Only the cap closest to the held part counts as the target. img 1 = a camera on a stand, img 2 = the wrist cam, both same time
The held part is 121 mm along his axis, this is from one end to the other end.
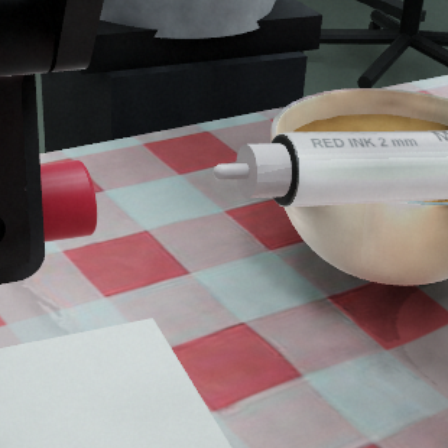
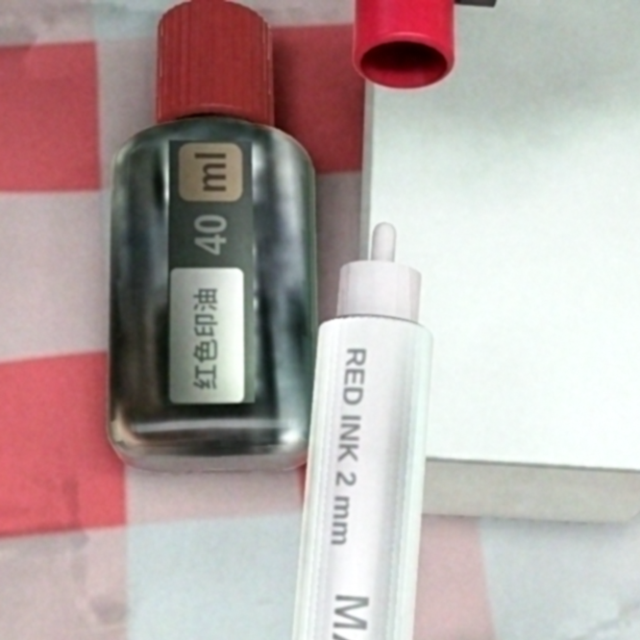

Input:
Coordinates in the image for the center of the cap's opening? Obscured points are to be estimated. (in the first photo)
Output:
(86,197)
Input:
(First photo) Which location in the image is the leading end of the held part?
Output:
(213,172)
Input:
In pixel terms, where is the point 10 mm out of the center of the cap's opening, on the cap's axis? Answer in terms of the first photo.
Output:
(137,190)
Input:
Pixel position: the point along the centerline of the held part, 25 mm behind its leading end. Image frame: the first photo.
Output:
(327,169)
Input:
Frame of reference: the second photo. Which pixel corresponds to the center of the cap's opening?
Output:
(404,65)
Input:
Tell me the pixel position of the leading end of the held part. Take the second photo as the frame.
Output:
(385,222)
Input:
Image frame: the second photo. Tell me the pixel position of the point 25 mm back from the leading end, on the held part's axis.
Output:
(370,410)
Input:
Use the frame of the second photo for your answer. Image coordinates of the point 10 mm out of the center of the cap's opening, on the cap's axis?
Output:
(403,131)
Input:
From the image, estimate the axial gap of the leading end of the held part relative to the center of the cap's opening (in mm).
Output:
24.5
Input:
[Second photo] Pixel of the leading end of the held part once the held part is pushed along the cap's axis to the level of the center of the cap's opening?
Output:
(387,53)
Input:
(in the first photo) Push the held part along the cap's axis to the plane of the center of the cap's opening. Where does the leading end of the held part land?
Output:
(89,189)
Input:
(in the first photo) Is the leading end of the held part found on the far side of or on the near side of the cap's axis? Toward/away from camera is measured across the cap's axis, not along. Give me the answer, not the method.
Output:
near side
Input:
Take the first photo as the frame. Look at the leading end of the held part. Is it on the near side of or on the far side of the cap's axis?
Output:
near side
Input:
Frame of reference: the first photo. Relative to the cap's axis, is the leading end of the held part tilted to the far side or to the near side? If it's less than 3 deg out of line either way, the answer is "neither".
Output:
neither
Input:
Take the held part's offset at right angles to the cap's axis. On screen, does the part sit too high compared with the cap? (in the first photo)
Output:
Yes
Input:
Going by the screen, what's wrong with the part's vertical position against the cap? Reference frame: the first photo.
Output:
It's high
